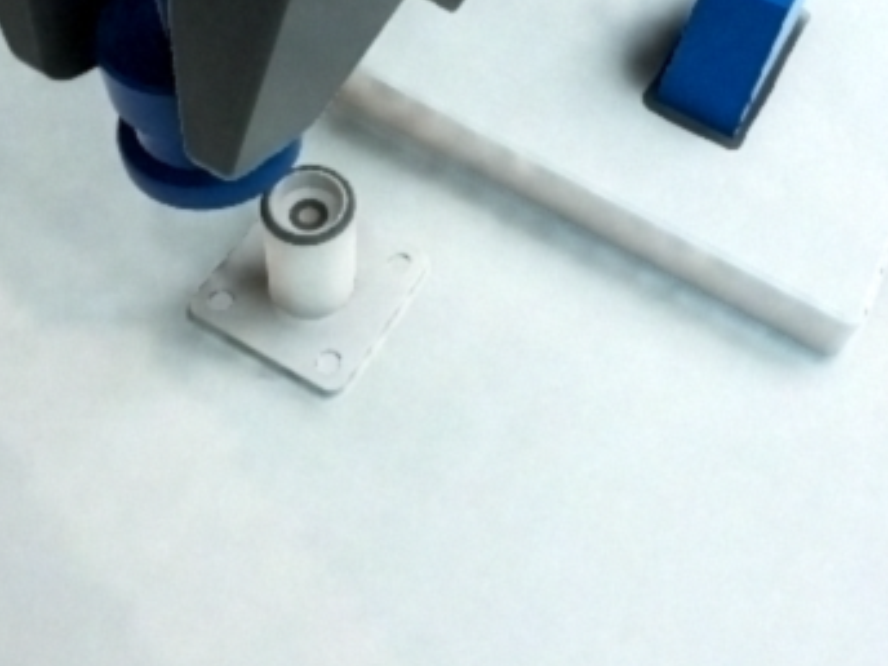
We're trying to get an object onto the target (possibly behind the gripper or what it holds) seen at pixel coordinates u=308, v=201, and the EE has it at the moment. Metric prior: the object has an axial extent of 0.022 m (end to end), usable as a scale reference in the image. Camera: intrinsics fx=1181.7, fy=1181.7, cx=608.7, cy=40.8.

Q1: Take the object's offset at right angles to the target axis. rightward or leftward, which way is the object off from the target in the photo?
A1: leftward
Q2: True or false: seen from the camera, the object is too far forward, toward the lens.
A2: False
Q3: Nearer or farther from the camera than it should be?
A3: farther
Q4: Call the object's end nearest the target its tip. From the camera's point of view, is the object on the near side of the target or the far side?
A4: The far side.
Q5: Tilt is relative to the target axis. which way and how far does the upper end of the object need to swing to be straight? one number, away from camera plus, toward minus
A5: -3°
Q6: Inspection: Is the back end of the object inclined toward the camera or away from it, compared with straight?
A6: The back end is inclined 3° away from the camera.
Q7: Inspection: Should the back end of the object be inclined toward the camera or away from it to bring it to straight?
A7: The back end should be inclined 3° toward the camera.
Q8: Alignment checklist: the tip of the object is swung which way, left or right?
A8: right
